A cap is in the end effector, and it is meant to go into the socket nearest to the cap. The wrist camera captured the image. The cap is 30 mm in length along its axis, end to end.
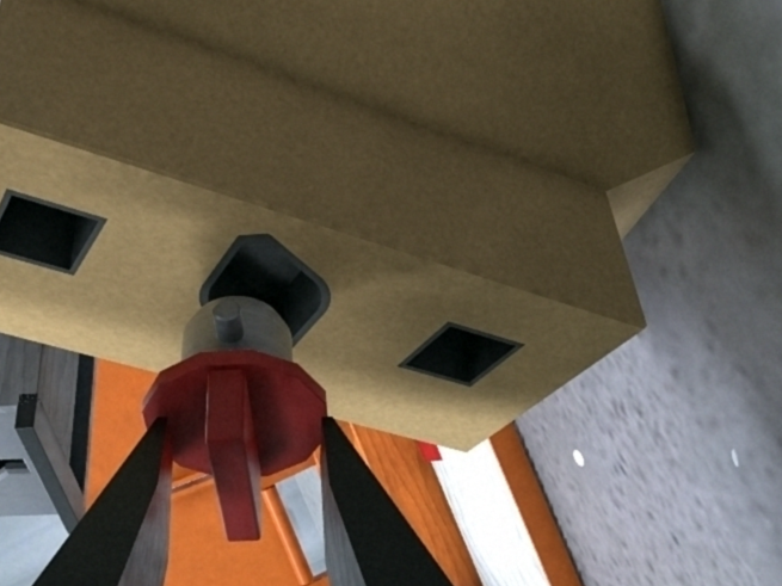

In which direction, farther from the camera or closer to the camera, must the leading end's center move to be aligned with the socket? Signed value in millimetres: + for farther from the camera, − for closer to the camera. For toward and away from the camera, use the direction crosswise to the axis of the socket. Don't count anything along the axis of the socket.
1.7

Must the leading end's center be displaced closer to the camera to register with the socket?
No

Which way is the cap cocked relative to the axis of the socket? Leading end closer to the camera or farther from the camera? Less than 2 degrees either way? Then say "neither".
Farther

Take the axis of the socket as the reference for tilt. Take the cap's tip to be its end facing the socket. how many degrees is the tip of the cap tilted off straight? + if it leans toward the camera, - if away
-9°

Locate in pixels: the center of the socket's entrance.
(264, 298)

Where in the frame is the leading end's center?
(237, 326)

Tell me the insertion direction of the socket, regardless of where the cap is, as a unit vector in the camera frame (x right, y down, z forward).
[0.03, -0.77, 0.64]

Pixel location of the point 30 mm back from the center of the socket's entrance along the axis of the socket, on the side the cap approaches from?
(268, 470)

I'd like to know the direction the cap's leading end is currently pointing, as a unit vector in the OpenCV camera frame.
[0.05, -0.66, 0.75]

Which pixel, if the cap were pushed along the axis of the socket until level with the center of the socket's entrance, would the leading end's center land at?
(237, 292)

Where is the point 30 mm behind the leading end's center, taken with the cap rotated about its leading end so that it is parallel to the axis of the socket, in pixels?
(237, 508)
